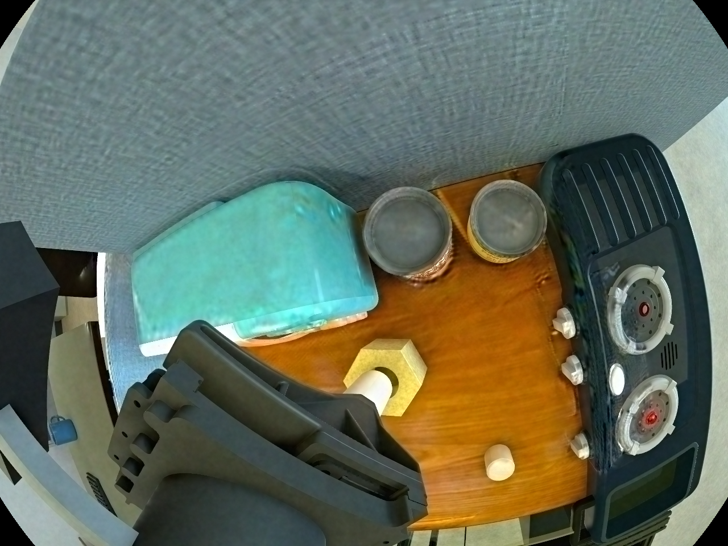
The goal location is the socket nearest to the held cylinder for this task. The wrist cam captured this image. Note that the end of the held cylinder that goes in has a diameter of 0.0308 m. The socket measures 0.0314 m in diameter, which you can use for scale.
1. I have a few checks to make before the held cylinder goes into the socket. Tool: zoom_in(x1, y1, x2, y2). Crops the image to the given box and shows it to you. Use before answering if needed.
zoom_in(330, 340, 430, 440)
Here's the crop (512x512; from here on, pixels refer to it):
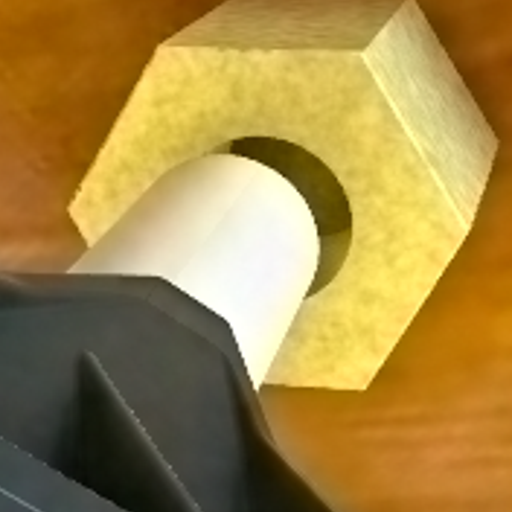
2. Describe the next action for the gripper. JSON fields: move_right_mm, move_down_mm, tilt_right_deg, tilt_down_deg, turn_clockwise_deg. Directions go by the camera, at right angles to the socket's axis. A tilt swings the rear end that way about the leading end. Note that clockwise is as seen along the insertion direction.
{"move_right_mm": 2.2, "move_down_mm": 1.3, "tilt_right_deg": -2, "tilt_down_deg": 0, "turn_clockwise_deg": 0}
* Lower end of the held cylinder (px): (226, 241)
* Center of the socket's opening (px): (261, 223)
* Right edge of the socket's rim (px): (353, 230)
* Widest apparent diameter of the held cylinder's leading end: 187 px
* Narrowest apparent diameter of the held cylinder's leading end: 170 px
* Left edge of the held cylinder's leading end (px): (135, 233)
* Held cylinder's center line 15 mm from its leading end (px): (203, 273)
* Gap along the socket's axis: 14 mm
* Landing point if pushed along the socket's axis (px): (248, 215)
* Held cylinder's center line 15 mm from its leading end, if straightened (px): (200, 272)
